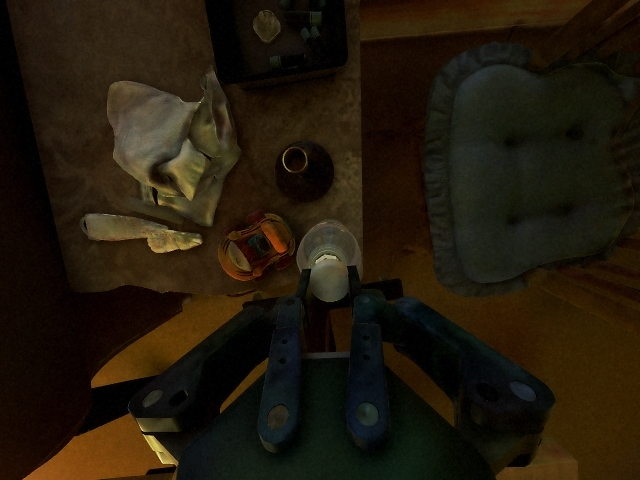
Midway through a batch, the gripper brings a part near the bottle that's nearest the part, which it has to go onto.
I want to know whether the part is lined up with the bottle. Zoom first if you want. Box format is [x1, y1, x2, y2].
[280, 230, 380, 330]
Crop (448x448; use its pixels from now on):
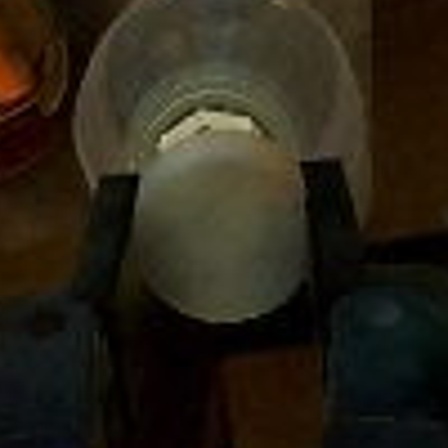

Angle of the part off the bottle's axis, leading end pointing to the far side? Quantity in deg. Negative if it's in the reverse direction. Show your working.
If it were straight, the part would be seen about 18° from end-on
It's seen about 23° from end-on
Its rear end leans 23 - 18 = 5° to the far side, so its leading end points to the near side
Final answer: -5

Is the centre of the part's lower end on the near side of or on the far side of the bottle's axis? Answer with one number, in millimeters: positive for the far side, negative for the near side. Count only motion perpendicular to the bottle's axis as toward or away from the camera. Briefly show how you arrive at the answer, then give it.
Leading end at (224, 212), bottle at (214, 181)
Gap along the axis ≈ 16.2 mm
Pushed straight on, it lands at (224, 183)
Its miss has a component of 1.6 px to the far side
Scale that way ≈ 5.58 px/mm
Offset = 1.6 / 5.58 = 0.3 mm
Final answer: +0.3
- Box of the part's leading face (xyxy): [135, 127, 314, 293]
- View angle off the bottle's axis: 16°
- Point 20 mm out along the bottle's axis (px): (212, 217)
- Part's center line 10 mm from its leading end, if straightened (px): (223, 233)
